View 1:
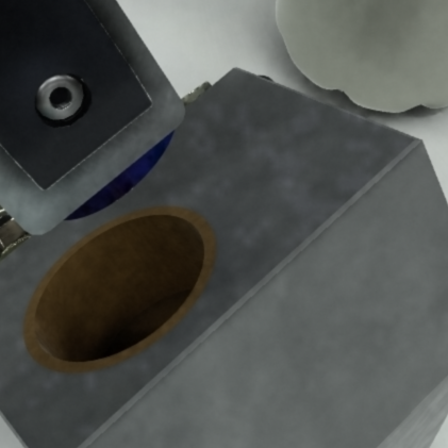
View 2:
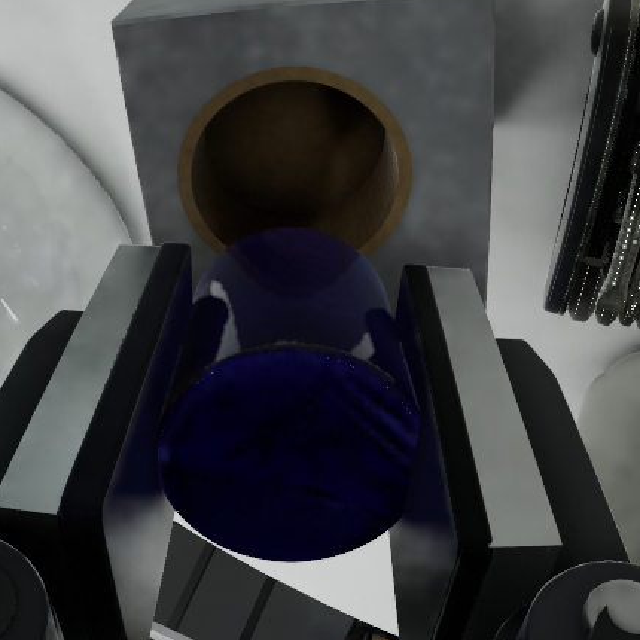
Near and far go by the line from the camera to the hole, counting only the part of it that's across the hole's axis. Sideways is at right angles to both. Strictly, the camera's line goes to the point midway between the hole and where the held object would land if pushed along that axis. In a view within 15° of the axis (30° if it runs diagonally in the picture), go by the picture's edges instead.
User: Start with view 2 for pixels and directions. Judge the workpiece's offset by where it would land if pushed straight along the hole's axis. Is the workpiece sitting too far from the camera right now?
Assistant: Yes
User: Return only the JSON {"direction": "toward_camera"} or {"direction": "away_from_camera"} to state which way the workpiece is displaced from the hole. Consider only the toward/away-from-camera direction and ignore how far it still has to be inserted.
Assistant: {"direction": "away_from_camera"}
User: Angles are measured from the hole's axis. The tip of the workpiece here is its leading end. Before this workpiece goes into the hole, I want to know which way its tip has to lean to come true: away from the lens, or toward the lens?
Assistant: Toward the lens
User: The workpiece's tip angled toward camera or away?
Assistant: away
